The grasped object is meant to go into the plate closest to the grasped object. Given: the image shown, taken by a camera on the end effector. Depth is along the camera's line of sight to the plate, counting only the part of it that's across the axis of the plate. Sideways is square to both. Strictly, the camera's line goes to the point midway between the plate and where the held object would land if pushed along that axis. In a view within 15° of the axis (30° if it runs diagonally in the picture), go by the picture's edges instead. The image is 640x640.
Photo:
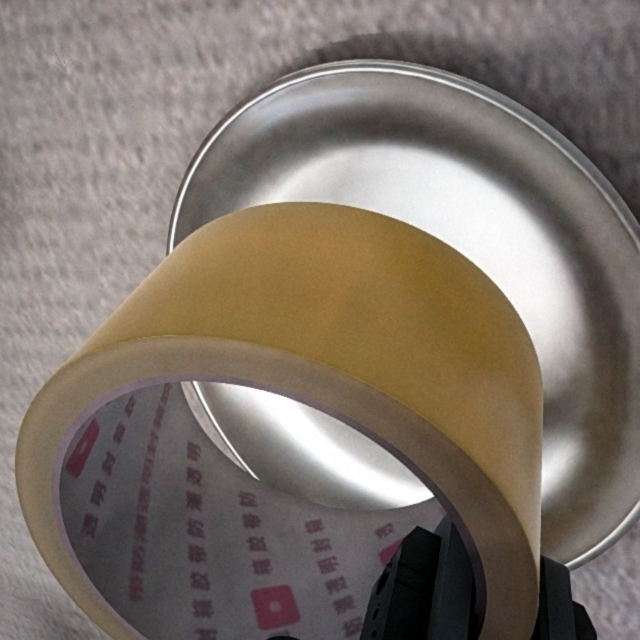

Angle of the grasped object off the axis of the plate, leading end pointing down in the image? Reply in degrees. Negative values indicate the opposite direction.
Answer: -16
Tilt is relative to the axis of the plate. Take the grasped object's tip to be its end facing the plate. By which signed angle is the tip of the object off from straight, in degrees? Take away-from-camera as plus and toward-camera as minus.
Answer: +8°
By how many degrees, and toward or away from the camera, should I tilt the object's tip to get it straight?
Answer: 8 degrees, toward the camera.
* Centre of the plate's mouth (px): (377, 354)
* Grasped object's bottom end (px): (330, 386)
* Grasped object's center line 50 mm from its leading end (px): (260, 552)
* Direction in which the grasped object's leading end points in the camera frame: [0.25, -0.50, 0.83]
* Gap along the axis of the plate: 20.8 mm
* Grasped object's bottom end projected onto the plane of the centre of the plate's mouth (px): (374, 349)
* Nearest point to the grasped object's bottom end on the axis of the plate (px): (333, 392)
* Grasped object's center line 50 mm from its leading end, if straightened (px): (183, 511)
